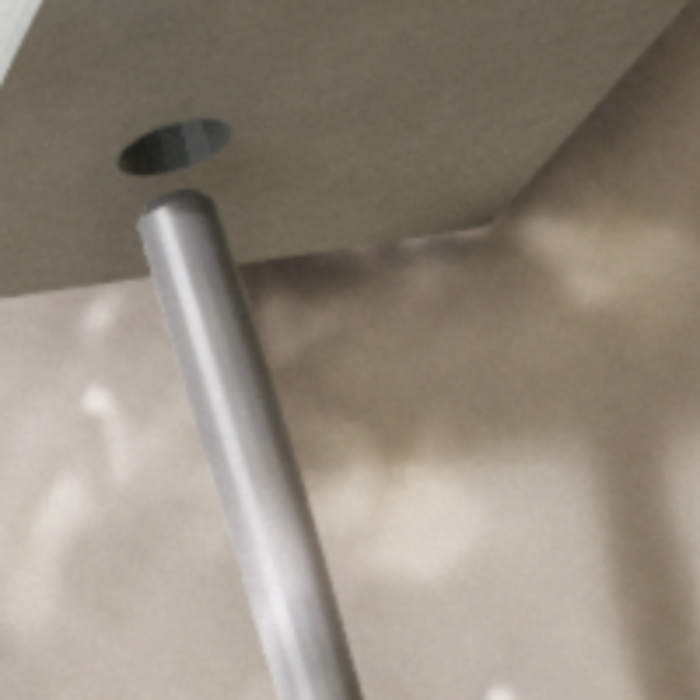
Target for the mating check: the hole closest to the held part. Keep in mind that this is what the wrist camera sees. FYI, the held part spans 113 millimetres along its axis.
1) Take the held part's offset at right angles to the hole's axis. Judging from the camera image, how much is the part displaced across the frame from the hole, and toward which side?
0.8 mm toward the left
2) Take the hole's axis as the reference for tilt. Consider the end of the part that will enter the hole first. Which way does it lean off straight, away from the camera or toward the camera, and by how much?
Toward the camera, 4°
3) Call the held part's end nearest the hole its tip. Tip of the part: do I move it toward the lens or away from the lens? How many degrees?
Away from the lens, 4°
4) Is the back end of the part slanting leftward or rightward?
It slants rightward.
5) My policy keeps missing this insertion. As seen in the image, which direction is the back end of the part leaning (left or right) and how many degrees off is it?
Right, 2 degrees
